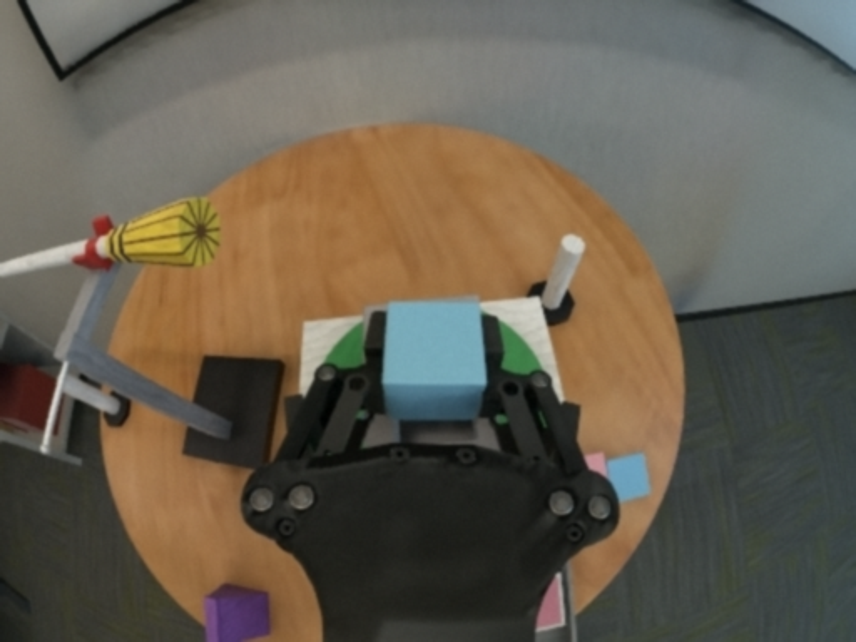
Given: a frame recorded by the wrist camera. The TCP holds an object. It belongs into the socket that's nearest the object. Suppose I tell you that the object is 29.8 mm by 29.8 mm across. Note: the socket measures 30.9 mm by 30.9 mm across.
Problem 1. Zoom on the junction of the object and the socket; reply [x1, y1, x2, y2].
[350, 280, 540, 470]
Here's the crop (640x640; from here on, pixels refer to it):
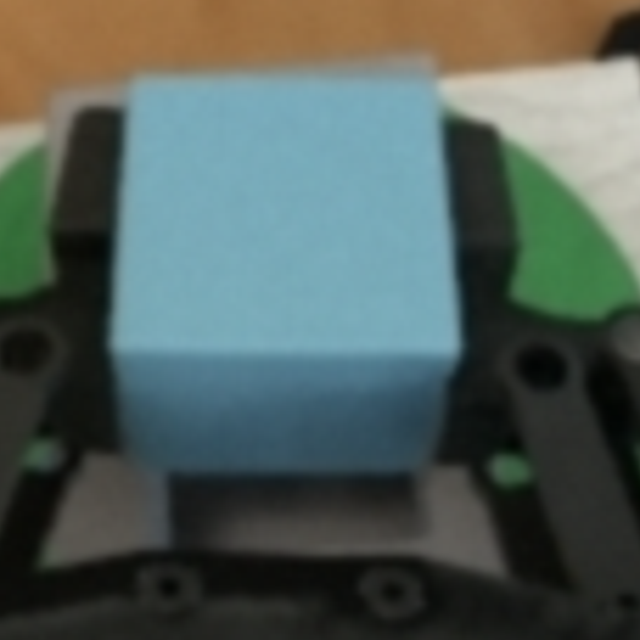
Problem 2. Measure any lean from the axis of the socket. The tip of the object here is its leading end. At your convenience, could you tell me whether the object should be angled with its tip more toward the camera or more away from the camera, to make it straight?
Away
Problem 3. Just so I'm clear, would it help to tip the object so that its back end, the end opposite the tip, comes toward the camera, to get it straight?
Yes
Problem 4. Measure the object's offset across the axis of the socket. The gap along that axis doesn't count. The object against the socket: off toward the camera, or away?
away
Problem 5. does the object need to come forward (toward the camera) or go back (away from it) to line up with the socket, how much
forward, 6 mm
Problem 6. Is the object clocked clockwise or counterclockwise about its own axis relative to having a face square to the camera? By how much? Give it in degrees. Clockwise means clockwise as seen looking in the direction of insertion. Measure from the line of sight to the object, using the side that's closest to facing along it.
counterclockwise, 3 deg
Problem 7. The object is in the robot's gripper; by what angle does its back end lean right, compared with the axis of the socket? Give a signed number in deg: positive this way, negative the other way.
6
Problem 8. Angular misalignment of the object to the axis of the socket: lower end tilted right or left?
left
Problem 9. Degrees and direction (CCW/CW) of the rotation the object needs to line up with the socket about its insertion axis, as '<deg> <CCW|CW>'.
4 CCW
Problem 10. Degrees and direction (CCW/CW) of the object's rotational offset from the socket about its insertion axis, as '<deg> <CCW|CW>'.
4 CW
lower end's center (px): (276, 348)
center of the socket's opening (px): (279, 418)
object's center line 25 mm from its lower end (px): (283, 230)
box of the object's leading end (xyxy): [134, 232, 419, 474]
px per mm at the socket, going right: 8.9
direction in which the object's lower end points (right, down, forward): [-0.01, 0.58, 0.81]
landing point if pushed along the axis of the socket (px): (279, 364)
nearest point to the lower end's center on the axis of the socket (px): (277, 404)
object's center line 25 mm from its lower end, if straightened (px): (261, 262)
